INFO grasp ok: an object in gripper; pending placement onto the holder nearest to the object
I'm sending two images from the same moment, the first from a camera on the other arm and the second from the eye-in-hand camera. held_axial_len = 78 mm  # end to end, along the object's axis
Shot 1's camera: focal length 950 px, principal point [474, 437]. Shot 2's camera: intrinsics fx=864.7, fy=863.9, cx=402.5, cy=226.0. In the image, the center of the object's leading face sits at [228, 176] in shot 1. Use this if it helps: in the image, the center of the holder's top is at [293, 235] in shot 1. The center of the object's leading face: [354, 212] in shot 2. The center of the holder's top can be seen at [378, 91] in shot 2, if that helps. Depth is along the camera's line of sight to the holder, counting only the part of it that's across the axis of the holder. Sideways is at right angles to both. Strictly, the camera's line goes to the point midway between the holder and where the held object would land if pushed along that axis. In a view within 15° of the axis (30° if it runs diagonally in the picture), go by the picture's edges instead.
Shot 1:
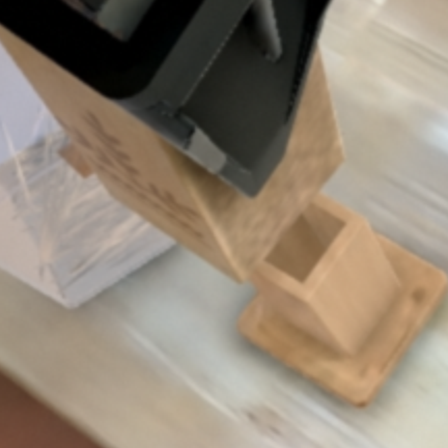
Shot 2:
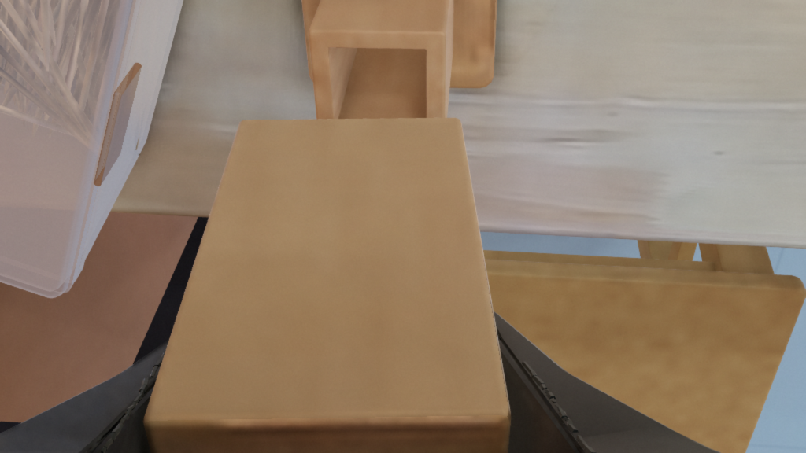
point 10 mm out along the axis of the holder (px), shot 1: [282, 219]
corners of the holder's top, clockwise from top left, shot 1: [282, 168], [367, 217], [305, 304], [220, 251]
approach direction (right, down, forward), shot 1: [0.13, 0.24, 0.96]
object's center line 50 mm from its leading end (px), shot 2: [345, 384]
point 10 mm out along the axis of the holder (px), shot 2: [374, 112]
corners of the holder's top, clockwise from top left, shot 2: [306, 28], [446, 31], [445, 148], [317, 145]
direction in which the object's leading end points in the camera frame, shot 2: [-0.02, -0.54, 0.84]
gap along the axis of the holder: 41.2 mm
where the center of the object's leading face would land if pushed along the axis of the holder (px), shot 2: [376, 109]
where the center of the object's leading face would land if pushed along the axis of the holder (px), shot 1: [281, 247]

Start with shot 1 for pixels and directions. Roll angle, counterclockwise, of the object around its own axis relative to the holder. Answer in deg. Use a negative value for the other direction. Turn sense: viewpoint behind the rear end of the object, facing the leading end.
-1

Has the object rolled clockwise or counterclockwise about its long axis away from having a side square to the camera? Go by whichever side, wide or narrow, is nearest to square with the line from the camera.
counterclockwise

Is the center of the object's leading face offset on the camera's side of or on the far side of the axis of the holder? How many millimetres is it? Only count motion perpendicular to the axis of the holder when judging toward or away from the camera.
camera's side, 1.1 mm

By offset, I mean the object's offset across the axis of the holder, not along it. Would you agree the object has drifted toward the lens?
Yes

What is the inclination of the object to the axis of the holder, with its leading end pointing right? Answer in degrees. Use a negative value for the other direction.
-7

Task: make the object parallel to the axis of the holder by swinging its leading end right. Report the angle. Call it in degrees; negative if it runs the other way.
7
